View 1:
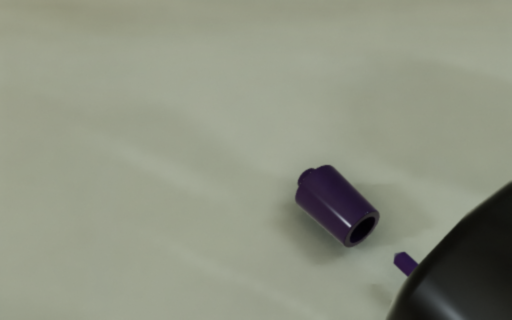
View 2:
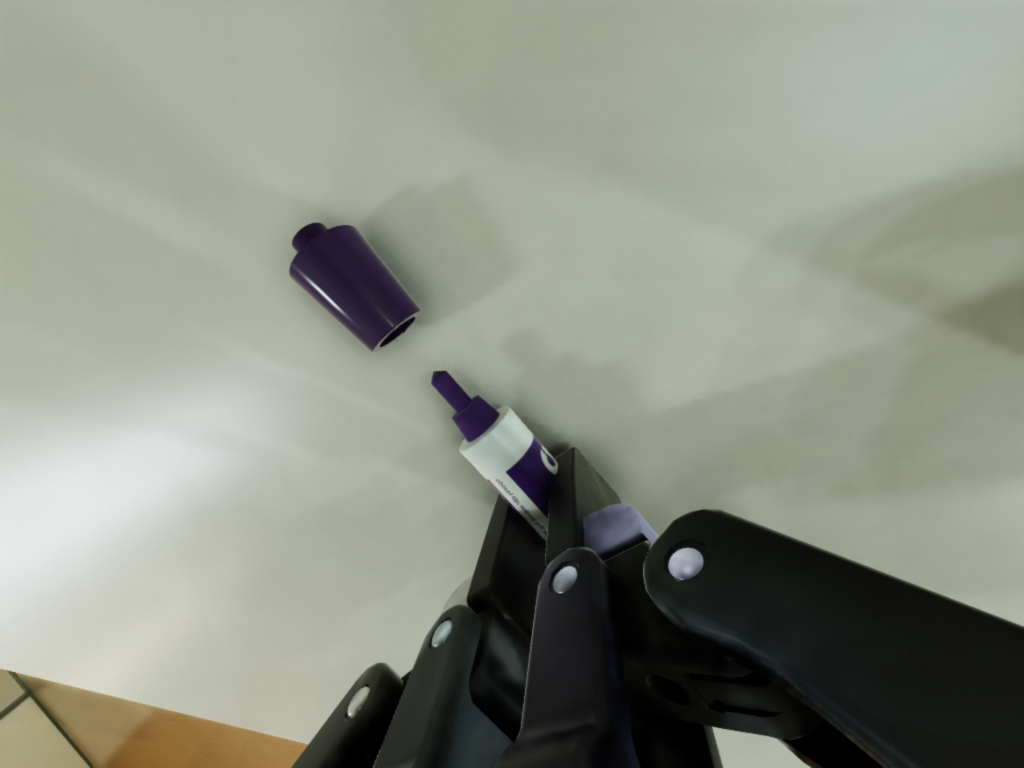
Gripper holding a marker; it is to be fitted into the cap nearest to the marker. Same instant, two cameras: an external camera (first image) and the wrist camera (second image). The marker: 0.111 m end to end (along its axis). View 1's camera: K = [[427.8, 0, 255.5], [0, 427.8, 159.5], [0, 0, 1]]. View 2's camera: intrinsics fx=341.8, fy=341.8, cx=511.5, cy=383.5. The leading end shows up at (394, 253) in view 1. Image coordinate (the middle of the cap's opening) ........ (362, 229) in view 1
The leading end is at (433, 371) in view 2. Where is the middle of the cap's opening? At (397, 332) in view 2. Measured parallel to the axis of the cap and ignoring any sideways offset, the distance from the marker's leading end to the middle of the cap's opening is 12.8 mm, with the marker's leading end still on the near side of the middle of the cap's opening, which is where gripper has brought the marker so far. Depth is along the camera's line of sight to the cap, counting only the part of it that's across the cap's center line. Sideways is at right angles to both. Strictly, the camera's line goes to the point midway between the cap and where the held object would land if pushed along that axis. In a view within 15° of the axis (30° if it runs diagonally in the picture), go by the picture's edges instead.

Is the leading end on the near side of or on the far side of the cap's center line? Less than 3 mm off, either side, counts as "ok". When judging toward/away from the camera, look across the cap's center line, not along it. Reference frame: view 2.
ok
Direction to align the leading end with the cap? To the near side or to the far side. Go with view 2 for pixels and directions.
Far side
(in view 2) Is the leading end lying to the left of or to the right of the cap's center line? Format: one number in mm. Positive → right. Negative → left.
0
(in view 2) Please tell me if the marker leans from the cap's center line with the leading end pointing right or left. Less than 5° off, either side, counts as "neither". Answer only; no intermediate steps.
neither
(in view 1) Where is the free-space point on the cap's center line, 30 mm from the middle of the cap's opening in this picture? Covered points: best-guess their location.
(437, 299)
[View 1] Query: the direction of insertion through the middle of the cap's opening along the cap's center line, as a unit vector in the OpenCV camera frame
[-0.56, -0.56, 0.61]
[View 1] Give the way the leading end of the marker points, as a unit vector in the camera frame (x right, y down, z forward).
[-0.54, -0.56, 0.63]
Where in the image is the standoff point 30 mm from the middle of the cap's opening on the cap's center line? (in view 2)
(479, 419)
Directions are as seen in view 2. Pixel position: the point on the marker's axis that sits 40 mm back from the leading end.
(534, 484)
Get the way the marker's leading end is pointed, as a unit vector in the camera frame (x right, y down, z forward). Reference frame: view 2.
[-0.64, -0.75, -0.16]
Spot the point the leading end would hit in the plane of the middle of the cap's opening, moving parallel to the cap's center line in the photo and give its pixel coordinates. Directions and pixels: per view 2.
(396, 331)
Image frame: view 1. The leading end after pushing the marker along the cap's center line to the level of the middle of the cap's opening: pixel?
(364, 225)
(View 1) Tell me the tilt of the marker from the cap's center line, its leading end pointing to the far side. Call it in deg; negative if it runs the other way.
1
